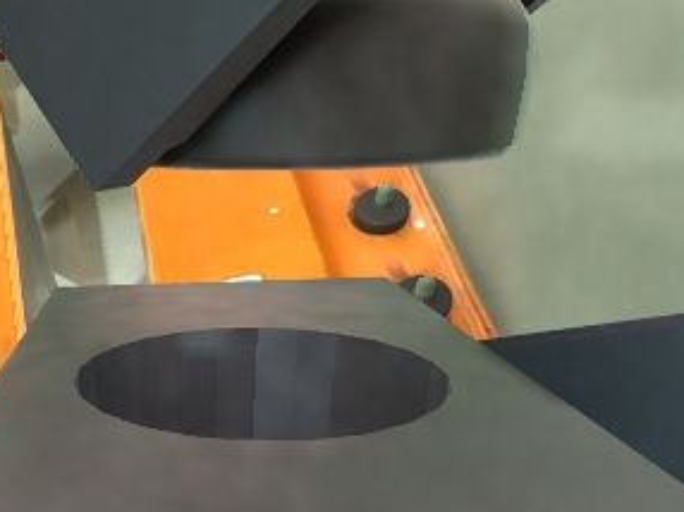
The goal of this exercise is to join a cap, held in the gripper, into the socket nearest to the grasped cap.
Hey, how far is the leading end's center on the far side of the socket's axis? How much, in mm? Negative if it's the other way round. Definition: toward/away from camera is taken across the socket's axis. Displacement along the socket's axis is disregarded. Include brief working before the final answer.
Leading end at [289, 152], socket at [253, 372]
Gap along the axis ≈ 20.8 mm
Pushed straight in, it lands at [276, 377]
Its miss has a component of 5.1 px closer to the camera
Scale that way ≈ 3.03 px/mm
Offset = 5.1 / 3.03 = 1.7 mm
So: -1.7

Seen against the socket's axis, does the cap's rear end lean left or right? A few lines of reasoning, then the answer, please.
Leading end at [289, 152]
10 mm back along its center line: [299, 22]
If it were straight, that would be at [296, 22]
The difference has a component of 3.6 px right
At about 12.56 px/mm, that's 3.6 / 12.56 = 0.3 mm
Its rear end leans asin(0.3 / 10) = 2° that way, so its leading end points left
So: right

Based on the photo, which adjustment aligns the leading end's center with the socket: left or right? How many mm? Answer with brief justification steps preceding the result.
Leading end at [289, 152], socket at [253, 372]
Gap along the axis ≈ 20.8 mm
Pushed straight in, it lands at [276, 377]
Its miss has a component of 23.3 px right
Scale that way ≈ 10.19 px/mm
Offset = 23.3 / 10.19 = 2.3 mm
So: left, 2.3 mm

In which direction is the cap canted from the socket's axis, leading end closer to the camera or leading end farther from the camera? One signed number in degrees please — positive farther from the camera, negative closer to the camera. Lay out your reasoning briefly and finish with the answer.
If it were straight, the cap would be seen about 88° from end-on
It's seen about 86° from end-on
Its rear end leans 88 - 86 = 2° closer to the camera, so its leading end points farther from the camera
So: 2
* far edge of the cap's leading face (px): [287, 140]
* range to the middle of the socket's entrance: 7.9 cm
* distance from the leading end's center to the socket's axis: 2.8 mm
